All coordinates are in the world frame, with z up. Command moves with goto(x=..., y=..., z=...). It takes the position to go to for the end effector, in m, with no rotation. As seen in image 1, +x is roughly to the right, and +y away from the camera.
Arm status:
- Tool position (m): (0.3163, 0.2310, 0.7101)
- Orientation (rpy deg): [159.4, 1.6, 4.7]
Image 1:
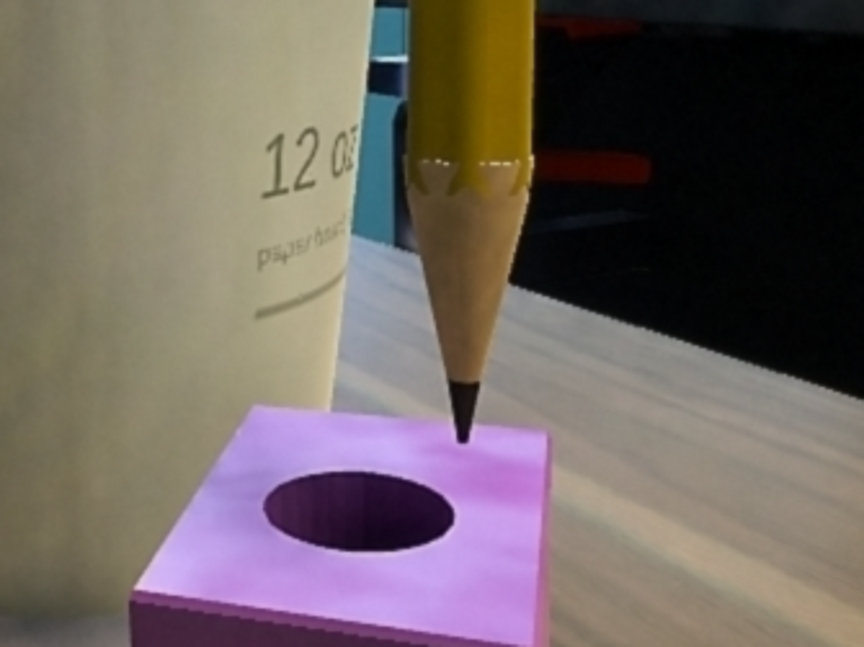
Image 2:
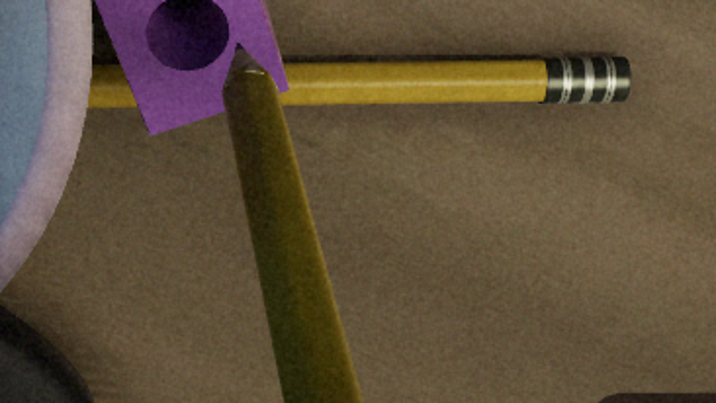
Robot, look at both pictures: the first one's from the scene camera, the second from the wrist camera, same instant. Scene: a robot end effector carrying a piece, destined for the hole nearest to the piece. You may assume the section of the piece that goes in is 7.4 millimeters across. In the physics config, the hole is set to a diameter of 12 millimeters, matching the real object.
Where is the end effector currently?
(0.3163, 0.2310, 0.7101)
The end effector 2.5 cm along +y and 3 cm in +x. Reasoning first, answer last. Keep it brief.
Now at (0.3163, 0.2310, 0.7101)
Move by (0.0300, 0.0250, 0.0000)
x: 0.3163 + 0.0300 = 0.3463
y: 0.2310 + 0.0250 = 0.2560
z: 0.7101 + 0.0000 = 0.7101
=> goto(x=0.3463, y=0.2560, z=0.7101)
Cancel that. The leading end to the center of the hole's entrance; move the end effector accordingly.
goto(x=0.3103, y=0.2339, z=0.7044)
